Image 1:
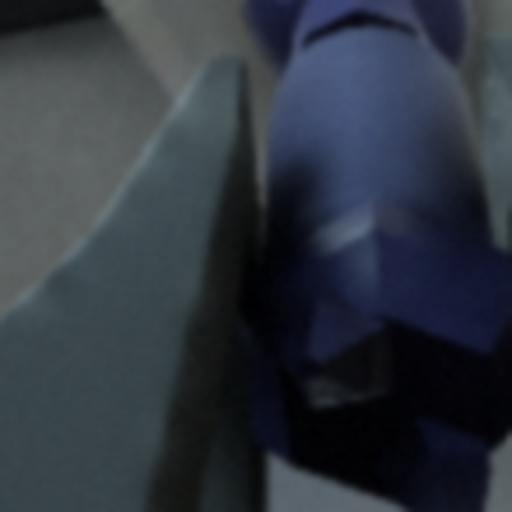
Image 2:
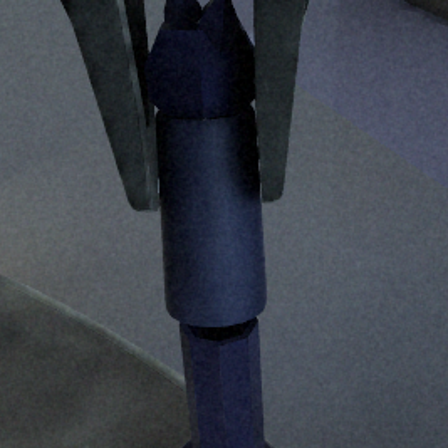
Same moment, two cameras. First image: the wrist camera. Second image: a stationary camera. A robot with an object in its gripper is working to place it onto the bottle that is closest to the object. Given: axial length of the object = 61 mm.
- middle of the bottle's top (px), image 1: [364, 84]
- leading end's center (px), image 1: [370, 118]
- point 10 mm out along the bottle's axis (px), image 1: [365, 105]
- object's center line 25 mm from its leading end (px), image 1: [376, 224]
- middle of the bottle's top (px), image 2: [218, 322]
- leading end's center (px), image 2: [216, 304]
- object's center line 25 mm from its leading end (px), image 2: [209, 186]
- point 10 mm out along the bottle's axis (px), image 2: [216, 280]
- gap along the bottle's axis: 2.2 mm
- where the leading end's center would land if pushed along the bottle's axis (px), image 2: [217, 313]
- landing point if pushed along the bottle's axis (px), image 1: [369, 114]

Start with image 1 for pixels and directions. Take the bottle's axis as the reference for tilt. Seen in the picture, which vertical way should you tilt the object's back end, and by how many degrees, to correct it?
Up, 8°

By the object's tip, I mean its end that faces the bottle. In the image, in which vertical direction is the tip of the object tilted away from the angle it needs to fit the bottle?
Up

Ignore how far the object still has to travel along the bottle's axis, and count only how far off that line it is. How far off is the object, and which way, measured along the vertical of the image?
3.3 mm toward the bottom

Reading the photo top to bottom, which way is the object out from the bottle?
Toward the bottom

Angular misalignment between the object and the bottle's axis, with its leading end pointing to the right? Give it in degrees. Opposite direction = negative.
-1

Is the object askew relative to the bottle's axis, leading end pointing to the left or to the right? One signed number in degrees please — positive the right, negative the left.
-1
